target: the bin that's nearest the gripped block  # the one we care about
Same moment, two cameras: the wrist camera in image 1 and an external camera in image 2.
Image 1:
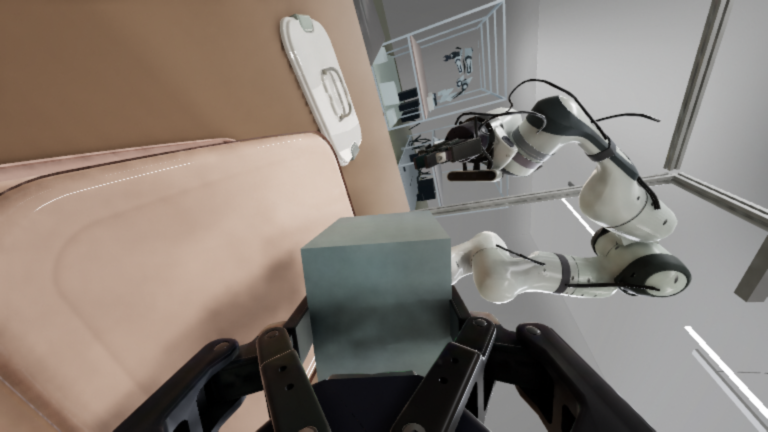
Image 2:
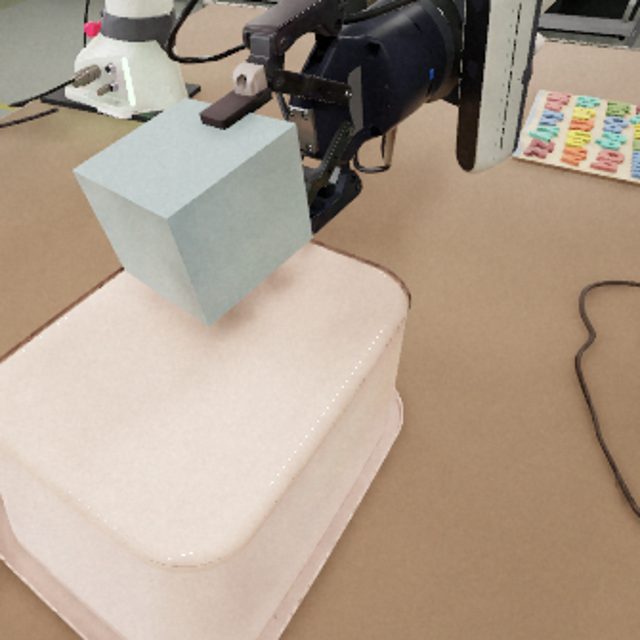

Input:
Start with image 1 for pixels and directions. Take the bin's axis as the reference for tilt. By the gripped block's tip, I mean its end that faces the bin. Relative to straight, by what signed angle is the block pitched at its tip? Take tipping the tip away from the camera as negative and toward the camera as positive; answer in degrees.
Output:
+15°

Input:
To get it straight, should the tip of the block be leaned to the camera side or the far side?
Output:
Lean it 15° to the far side.

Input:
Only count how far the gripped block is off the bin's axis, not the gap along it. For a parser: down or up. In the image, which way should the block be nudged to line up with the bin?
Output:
up

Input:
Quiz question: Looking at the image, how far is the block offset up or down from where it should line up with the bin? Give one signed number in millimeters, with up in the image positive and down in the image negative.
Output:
-28.3 mm

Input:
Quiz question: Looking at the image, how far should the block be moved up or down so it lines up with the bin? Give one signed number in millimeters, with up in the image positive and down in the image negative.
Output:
+28.3 mm

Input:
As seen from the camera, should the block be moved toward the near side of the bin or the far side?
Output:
far

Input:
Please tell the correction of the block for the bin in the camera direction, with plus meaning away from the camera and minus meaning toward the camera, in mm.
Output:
+15.5 mm

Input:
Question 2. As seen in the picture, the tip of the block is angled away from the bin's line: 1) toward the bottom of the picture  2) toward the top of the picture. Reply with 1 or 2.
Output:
2
